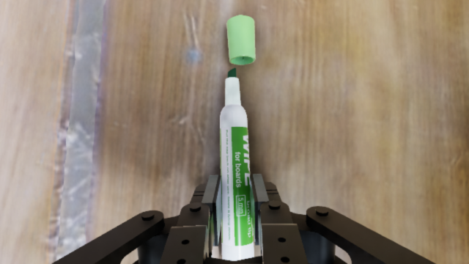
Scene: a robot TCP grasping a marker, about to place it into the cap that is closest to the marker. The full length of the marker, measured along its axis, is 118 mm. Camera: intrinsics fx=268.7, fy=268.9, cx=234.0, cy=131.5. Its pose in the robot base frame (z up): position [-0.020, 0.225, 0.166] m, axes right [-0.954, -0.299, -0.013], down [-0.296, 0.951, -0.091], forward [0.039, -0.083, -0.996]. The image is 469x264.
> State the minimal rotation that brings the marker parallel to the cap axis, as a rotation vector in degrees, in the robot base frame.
[0, 0, 1]

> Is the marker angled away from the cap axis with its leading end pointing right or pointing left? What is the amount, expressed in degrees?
Right, 1°

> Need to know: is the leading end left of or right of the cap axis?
Left

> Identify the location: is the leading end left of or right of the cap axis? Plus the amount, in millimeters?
Left, 5.7 mm

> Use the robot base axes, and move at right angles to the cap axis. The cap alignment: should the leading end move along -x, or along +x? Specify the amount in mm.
-x, 5.4 mm

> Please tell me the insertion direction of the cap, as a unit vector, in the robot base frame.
[0.34, -0.94, 0.00]

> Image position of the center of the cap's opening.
[242, 60]

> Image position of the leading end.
[233, 67]

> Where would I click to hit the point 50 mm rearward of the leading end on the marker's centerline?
[236, 151]

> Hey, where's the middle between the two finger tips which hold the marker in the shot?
[235, 195]

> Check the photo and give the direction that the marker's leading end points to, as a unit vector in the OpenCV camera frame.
[-0.03, -0.99, 0.10]

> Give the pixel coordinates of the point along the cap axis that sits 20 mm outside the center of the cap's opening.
[244, 93]

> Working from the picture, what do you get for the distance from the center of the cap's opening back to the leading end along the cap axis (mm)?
4.4 mm

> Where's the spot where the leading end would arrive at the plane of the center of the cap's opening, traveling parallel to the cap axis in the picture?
[232, 60]

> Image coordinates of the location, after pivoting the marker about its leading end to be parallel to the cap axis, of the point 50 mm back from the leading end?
[237, 151]
